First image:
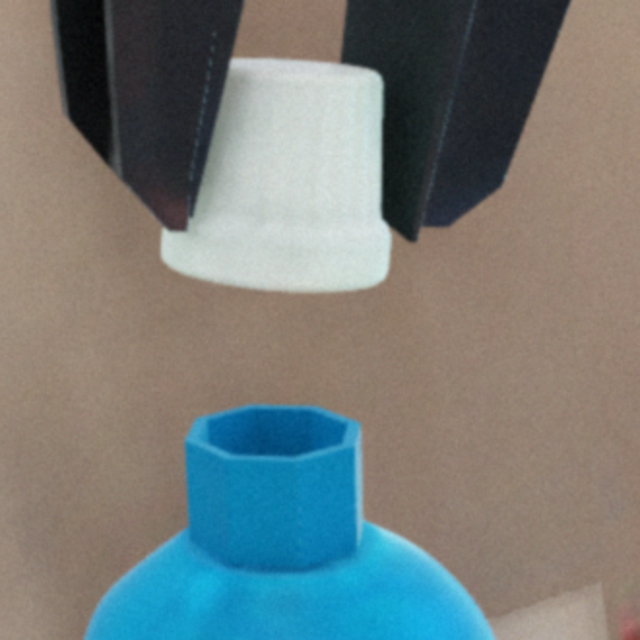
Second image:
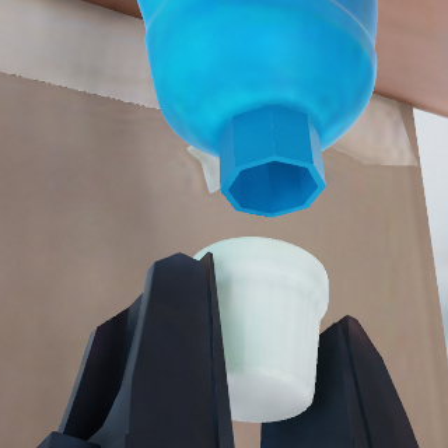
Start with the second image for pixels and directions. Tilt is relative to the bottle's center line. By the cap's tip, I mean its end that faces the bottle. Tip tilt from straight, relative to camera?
4.7° away from the camera.
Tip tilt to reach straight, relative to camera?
4.7° toward the camera.
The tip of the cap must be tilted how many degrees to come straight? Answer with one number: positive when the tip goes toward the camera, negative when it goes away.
+4.7°
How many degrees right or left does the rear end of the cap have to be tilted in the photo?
5.6° right.
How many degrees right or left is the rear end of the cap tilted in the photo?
5.6° left.
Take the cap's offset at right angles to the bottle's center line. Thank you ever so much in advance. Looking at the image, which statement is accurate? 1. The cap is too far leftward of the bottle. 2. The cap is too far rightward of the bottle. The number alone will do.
1
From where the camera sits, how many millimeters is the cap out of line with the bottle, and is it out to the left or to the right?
4.3 mm, to the left
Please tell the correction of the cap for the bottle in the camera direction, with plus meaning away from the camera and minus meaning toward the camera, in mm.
-1.6 mm
